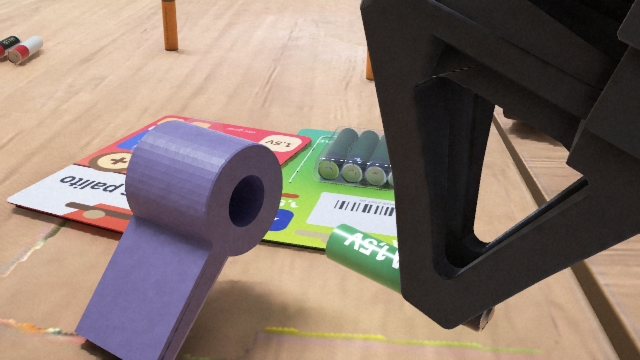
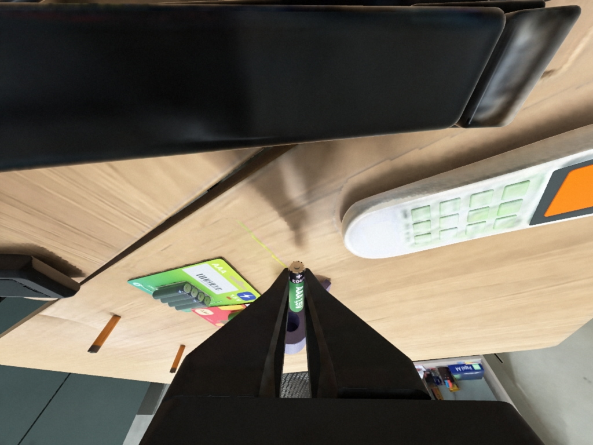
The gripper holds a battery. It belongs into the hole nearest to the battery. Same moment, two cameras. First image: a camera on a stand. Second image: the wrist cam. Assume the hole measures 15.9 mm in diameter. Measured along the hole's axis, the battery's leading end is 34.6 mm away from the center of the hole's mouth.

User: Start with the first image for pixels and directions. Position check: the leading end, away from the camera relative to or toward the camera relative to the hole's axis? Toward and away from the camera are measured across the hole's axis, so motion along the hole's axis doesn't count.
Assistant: toward
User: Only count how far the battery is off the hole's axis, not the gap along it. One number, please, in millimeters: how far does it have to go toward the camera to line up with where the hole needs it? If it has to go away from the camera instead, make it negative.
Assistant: -4.1 mm
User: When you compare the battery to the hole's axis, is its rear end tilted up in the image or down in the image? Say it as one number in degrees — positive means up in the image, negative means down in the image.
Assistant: -5
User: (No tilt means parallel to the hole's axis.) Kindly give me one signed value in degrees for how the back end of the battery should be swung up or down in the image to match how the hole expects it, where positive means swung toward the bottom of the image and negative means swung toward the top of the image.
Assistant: -5°
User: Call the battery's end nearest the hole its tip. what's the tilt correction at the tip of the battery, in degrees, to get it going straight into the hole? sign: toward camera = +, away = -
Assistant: -4°
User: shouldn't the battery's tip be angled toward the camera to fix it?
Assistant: no
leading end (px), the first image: [335, 240]
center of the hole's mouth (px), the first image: [247, 201]
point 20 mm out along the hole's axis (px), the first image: [301, 220]
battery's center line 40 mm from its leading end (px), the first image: [474, 306]
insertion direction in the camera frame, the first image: [-0.81, -0.25, 0.52]
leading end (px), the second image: [296, 305]
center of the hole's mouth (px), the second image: [290, 321]
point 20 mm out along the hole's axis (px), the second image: [290, 312]
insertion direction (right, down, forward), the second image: [-0.01, 0.74, 0.68]
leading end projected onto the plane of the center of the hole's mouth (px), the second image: [295, 322]
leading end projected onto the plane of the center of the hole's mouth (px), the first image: [236, 205]
